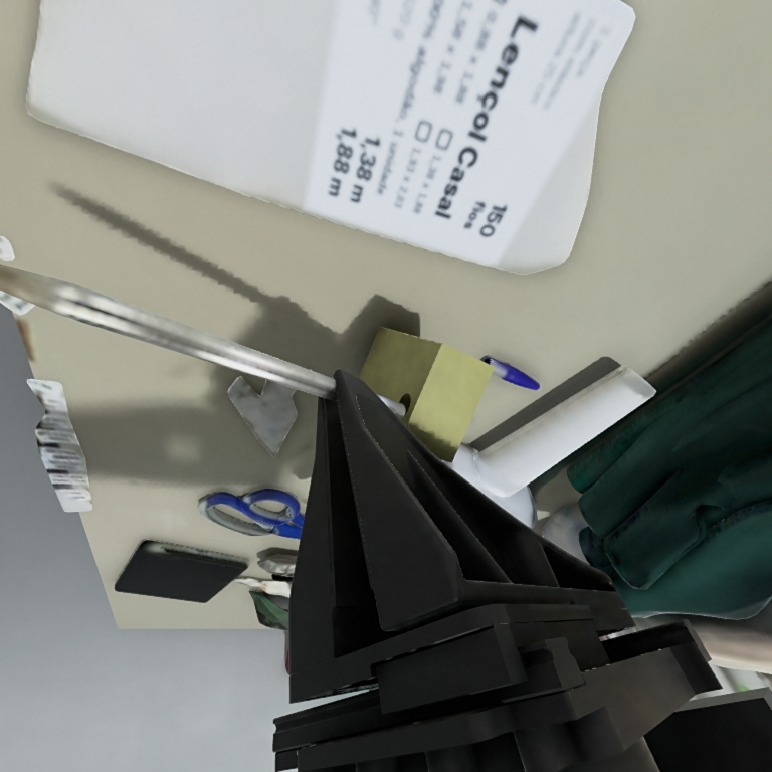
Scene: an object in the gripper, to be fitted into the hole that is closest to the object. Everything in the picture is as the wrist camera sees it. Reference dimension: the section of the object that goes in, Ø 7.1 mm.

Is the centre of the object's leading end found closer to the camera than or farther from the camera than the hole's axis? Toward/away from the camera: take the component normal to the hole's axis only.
closer
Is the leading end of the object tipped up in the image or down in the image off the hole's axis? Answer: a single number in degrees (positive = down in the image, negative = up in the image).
0
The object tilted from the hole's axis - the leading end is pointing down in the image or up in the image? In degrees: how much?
0°
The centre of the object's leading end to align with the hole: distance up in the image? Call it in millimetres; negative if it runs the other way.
+3.3
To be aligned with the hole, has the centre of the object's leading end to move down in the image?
no
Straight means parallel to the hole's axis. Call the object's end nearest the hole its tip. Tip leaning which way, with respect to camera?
Away from the camera.
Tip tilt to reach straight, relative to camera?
20° toward the camera.
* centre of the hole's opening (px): (403, 405)
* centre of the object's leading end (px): (398, 411)
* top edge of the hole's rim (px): (408, 393)
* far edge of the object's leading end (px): (392, 409)
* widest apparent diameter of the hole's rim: 25 px
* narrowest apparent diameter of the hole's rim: 11 px
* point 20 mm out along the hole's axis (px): (361, 390)
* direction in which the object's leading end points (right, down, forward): [0.67, 0.26, 0.70]
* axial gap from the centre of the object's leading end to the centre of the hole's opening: 2.7 mm
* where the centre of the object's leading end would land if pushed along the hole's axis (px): (404, 413)
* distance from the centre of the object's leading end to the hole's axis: 4.3 mm
